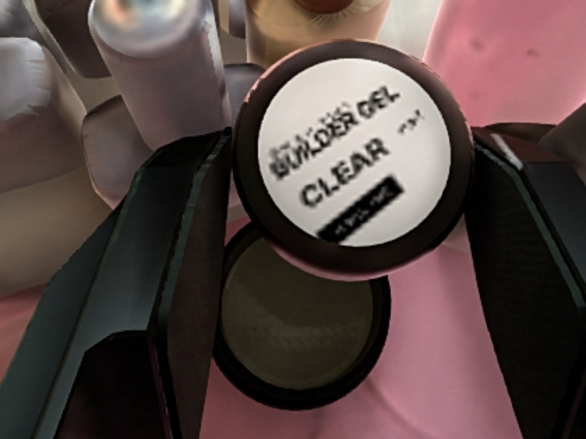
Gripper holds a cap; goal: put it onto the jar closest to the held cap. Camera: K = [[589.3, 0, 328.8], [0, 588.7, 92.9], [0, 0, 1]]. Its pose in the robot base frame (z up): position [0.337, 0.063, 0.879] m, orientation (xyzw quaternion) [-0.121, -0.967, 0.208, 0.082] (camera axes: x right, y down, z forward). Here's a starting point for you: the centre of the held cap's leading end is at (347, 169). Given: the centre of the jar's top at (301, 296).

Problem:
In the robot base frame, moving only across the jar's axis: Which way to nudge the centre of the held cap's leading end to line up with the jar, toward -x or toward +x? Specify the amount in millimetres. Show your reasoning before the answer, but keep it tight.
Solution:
Move to the right ≈ -6.9 mm, along [-0.96, 0.27, 0.00]
Move toward the bottom of the picture ≈ 19.7 mm, along [0.27, 0.96, 0.00]
x: -6.9 × -0.96 + 19.7 × 0.27 = 11.9 mm
So: +x, 11.9 mm

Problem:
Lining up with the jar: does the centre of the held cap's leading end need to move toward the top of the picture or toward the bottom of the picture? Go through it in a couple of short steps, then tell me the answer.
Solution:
Leading end at (347, 169), jar at (301, 296)
Gap along the axis ≈ 12.3 mm
Pushed straight on, it lands at (339, 189)
Its miss has a component of 107.9 px toward the top of the picture
Scale that way ≈ 5.47 px/mm
Offset = 107.9 / 5.47 = 19.7 mm
So: down

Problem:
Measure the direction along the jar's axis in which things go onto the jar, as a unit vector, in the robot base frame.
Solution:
[0.00, 0.00, -1.00]

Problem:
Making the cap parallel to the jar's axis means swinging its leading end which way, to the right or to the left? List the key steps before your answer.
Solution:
Leading end at (347, 169)
10 mm back along its center line: (352, 156)
If it were straight, that would be at (356, 150)
The difference has a component of 3.7 px to the left
At about 6.27 px/mm, that's 3.7 / 6.27 = 0.6 mm
Its top leans asin(0.6 / 10) = 3° that way, so its leading end points to the right
So: left

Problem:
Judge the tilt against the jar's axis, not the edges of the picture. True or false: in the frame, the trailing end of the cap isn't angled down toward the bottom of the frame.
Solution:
False

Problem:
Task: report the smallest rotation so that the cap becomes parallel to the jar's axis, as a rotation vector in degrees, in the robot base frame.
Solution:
[4, -5, 0]

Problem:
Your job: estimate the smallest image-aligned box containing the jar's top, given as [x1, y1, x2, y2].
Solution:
[207, 205, 392, 400]

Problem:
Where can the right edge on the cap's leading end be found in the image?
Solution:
(453, 172)

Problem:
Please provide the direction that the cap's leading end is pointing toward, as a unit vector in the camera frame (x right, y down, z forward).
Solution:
[-0.05, 0.33, 0.94]

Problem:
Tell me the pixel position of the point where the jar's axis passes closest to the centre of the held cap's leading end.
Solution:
(306, 288)

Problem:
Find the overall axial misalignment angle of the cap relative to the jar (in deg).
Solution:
6°
